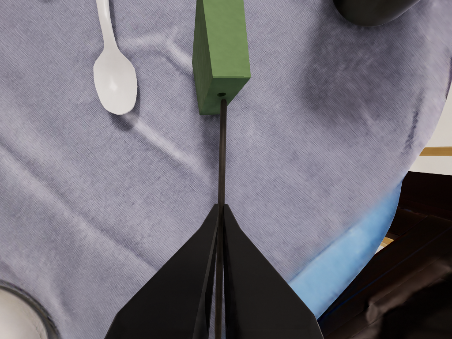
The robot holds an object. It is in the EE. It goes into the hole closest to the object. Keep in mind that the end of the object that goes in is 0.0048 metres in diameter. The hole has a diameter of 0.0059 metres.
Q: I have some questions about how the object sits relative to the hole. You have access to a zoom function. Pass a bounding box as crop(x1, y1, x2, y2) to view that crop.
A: crop(170, 60, 270, 160)
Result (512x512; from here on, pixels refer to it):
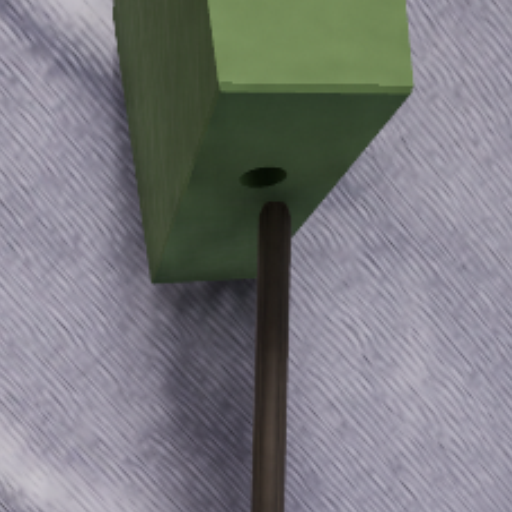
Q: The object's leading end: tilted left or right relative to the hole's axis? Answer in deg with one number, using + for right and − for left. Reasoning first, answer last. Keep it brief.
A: Leading end at [275, 205]
30 mm back along its center line: [269, 434]
If it were straight, that would be at [303, 433]
The difference has a component of 33.6 px left
At about 7.22 px/mm, that's 33.6 / 7.22 = 4.7 mm
Its back end leans asin(4.7 / 30) = 9° that way, so its leading end points right
=> 9
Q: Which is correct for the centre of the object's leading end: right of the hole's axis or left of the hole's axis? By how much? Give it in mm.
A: Right, 1.1 mm
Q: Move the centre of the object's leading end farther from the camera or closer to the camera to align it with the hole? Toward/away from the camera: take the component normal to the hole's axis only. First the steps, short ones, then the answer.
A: Leading end at [275, 205], hole at [263, 177]
Gap along the axis ≈ 0.6 mm
Pushed straight in, it lands at [274, 200]
Its miss has a component of 24.3 px farther from the camera
Scale that way ≈ 3.0 px/mm
Offset = 24.3 / 3.0 = 8.1 mm
=> Closer
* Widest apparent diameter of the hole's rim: 49 px
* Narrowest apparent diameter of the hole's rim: 19 px
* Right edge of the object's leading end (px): [292, 205]
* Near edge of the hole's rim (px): [261, 167]
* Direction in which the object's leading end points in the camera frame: [0.03, -0.99, -0.14]
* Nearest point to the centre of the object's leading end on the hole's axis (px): [263, 183]
